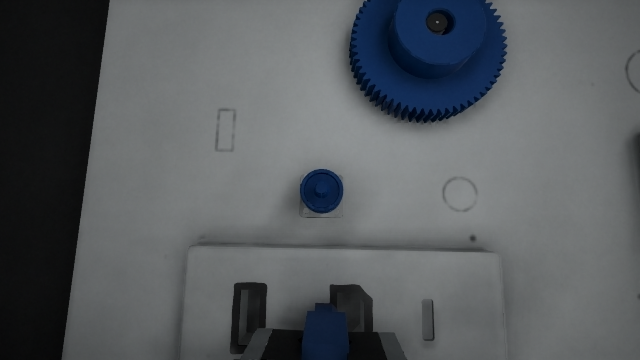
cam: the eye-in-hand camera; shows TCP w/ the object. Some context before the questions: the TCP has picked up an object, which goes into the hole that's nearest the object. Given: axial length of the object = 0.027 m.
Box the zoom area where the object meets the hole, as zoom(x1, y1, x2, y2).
zoom(250, 220, 390, 360)
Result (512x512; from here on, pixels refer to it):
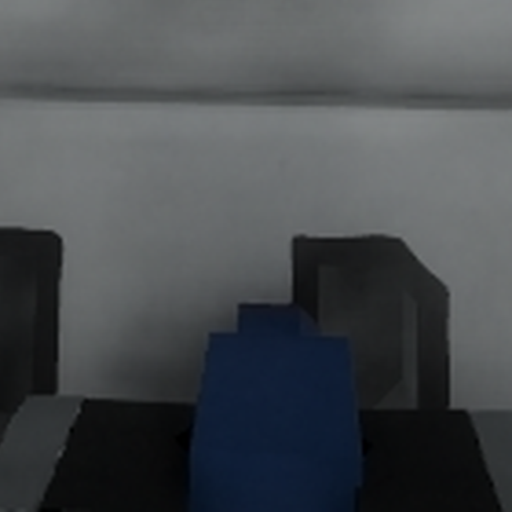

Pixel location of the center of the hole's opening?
(368, 364)

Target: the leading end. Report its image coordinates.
(278, 391)

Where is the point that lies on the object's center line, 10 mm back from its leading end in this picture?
(276, 455)

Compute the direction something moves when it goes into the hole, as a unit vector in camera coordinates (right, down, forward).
[0.02, 0.13, 0.99]

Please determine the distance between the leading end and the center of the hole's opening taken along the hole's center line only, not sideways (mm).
1 mm

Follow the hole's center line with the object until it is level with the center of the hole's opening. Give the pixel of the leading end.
(278, 386)

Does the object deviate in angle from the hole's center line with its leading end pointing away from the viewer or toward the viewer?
toward

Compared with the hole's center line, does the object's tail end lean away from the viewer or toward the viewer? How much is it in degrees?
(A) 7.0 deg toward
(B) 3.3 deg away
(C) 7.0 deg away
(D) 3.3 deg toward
C

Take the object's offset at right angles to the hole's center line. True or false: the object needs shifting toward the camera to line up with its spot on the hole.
True
